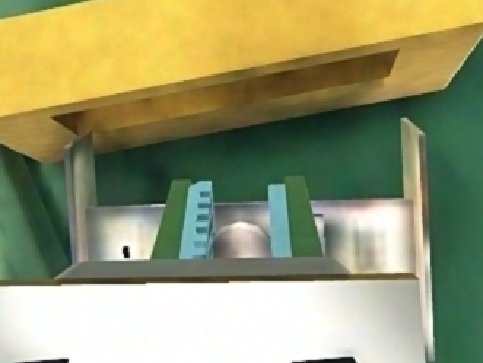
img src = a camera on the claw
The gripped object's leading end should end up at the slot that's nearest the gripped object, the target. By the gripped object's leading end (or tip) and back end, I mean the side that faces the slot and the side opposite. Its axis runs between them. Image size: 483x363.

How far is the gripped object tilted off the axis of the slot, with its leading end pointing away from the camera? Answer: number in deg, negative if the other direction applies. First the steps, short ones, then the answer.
If it were straight, the gripped object would be seen about 79° from end-on
It's seen about 100° from end-on
Its back end leans 100 - 79 = 21° away from the camera, so its leading end points toward the camera
Answer: -21
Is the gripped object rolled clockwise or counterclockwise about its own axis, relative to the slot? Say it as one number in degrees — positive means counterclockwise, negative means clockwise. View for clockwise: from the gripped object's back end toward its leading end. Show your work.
Across its leading end, its midline runs from (75, 138) to (415, 125)
Matched to the slot, that would run from (75, 138) to (415, 125)
So it's rolled about 0°
Answer: 0
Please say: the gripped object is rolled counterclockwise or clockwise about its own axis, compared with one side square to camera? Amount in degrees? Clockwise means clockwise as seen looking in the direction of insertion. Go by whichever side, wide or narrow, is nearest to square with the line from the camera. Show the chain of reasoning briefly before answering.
Across its leading end, its midline runs from (75, 138) to (415, 125)
Square to the camera, that would run from (74, 139) to (413, 124)
So it's rolled about 3° counterclockwise
Answer: Counterclockwise, 3°
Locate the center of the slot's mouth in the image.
(225, 96)
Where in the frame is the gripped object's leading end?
(240, 132)
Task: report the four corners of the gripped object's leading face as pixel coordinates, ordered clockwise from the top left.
(63, 147), (86, 130), (406, 117), (425, 134)
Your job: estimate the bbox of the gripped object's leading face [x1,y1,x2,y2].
[63, 117, 425, 147]
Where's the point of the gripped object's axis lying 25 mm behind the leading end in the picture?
(247, 251)
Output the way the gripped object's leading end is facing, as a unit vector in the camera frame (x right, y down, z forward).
[-0.06, -1.00, -0.06]
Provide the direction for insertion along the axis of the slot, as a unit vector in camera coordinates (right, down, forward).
[-0.15, -0.94, 0.30]
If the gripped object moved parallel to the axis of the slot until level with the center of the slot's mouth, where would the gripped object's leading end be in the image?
(232, 91)
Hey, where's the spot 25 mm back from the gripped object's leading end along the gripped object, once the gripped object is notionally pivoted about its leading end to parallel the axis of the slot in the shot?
(263, 256)
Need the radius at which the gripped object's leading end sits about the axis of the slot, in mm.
3.6 mm
